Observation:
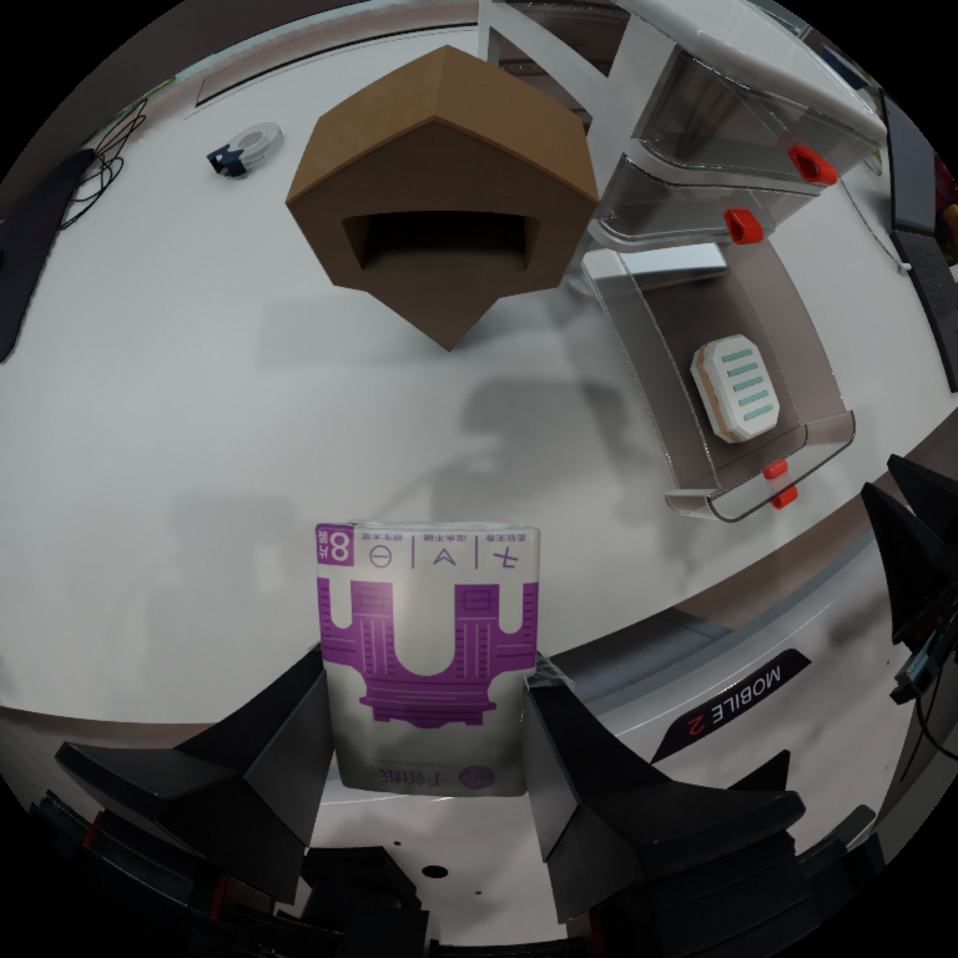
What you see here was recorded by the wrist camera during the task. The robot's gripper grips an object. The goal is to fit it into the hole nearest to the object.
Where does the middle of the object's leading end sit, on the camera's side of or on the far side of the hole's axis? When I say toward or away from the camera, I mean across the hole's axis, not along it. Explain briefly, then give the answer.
Leading end at (429, 522), hole at (441, 242)
Gap along the axis ≈ 78.7 mm
Pushed straight in, it lands at (440, 248)
Its miss has a component of 5.7 px away from the camera
Scale that way ≈ 1.94 px/mm
Offset = 5.7 / 1.94 = 2.9 mm
Answer: far side
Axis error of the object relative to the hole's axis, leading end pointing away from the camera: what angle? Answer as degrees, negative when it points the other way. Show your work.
If it were straight, the object would be seen about 94° from end-on
It's seen about 93° from end-on
Its back end leans 94 - 93 = 1° towards the camera, so its leading end points away from the camera
Answer: 1
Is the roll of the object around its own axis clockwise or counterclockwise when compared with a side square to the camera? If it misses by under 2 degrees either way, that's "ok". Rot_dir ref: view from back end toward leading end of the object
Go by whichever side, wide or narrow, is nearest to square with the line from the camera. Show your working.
Across its leading end, its midline runs from (331, 519) to (532, 522)
Square to the camera, that would run from (328, 520) to (530, 521)
So it's rolled about 6° counterclockwise
Answer: counterclockwise
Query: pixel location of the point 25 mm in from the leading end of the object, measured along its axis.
(430, 617)
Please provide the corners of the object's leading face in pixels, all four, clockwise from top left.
(311, 522), (346, 517), (524, 519), (542, 525)
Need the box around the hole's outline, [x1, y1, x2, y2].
[338, 216, 543, 272]
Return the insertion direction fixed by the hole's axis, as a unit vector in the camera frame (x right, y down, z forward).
[0.02, -1.00, 0.04]
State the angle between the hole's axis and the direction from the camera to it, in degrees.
53
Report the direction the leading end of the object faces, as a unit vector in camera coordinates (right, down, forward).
[0.00, -1.00, 0.06]
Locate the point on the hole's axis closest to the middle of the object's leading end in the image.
(429, 522)
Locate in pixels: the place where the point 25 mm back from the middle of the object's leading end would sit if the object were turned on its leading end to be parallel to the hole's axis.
(429, 617)
